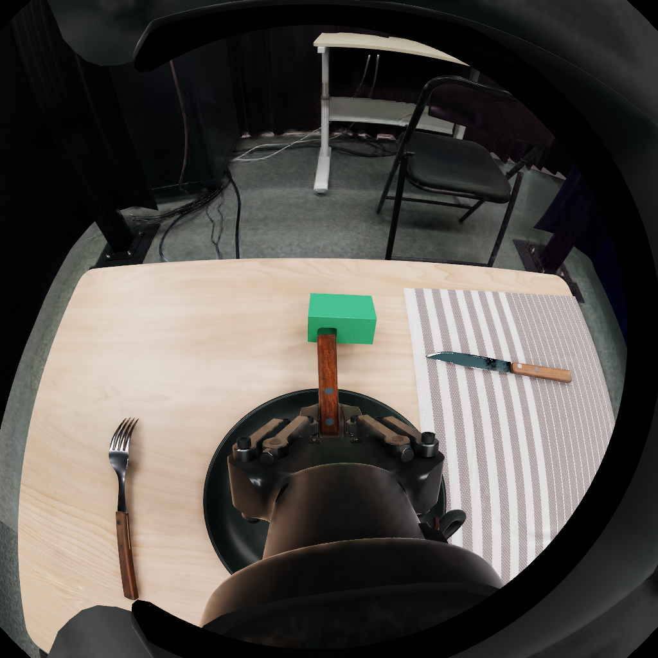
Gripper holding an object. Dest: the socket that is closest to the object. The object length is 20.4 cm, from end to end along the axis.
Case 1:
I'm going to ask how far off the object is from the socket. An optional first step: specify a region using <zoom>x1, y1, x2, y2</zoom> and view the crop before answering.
<zoom>270, 310, 370, 410</zoom>
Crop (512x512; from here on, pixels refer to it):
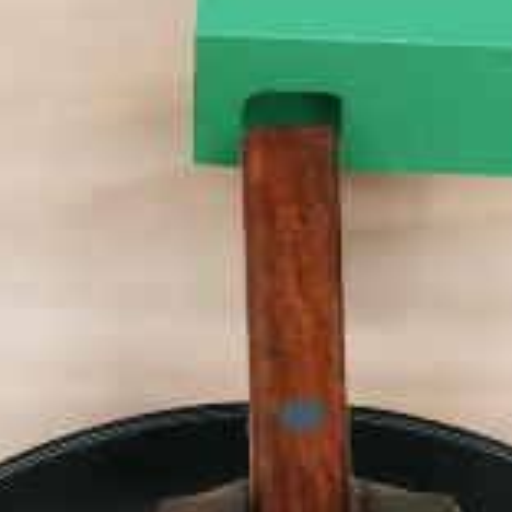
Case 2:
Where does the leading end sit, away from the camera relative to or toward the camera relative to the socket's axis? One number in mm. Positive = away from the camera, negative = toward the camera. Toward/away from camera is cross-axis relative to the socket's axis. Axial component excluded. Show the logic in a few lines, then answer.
Leading end at (289, 143), socket at (291, 118)
Gap along the axis ≈ 2.7 mm
Pushed straight in, it lands at (289, 133)
Its miss has a component of 15.4 px away from the camera
Scale that way ≈ 4.53 px/mm
Offset = 15.4 / 4.53 = 3.4 mm
Answer: 3.4
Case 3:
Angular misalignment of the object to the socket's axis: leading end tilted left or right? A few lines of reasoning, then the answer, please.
Leading end at (289, 143)
50 mm back along its center line: (296, 374)
If it were straight, that would be at (287, 344)
The difference has a component of 9.6 px right
At about 6.55 px/mm, that's 9.6 / 6.55 = 1.5 mm
Its rear end leans asin(1.5 / 50) = 2° that way, so its leading end points left
Answer: Left
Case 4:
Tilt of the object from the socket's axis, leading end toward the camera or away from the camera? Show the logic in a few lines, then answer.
Leading end at (289, 143)
50 mm back along its center line: (296, 374)
If it were straight, that would be at (287, 344)
The difference has a component of 32.3 px away from the camera
At about 4.57 px/mm, that's 32.3 / 4.57 = 7.1 mm
Its rear end leans asin(7.1 / 50) = 8° that way, so its leading end points toward the camera
Answer: Toward
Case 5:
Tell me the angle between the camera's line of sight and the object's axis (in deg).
46°
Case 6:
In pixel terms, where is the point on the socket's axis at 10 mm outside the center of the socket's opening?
(291, 153)
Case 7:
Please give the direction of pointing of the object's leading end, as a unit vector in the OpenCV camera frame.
[-0.03, -0.70, 0.72]
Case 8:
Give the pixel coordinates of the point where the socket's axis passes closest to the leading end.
(291, 128)
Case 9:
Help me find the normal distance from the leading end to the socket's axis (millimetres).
3.4 mm
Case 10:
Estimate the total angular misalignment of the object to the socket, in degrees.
8°
